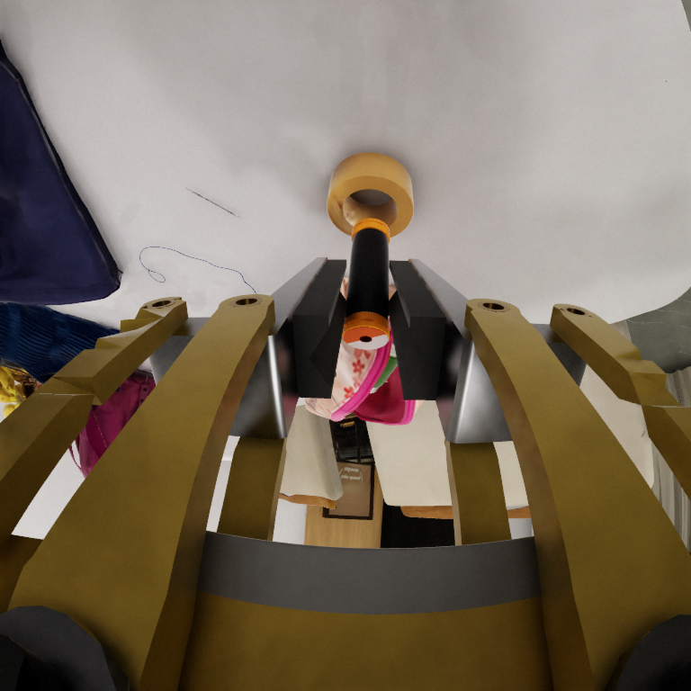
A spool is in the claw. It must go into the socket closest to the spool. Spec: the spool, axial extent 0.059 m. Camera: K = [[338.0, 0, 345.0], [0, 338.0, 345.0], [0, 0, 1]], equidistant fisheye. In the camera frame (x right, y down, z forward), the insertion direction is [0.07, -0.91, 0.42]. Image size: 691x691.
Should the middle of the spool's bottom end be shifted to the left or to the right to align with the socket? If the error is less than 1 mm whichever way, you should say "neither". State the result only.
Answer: neither

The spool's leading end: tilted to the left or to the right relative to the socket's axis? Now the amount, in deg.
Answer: 0 degrees

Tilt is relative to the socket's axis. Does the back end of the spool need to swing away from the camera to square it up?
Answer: Yes

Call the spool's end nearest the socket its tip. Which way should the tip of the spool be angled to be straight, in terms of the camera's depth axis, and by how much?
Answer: Toward the camera, 4°
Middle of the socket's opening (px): (370, 211)
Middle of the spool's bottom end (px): (371, 231)
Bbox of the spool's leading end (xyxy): [352, 217, 389, 244]
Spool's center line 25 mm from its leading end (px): (369, 270)
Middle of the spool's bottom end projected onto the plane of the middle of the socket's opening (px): (371, 211)
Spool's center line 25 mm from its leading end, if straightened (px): (369, 273)
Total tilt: 4 degrees
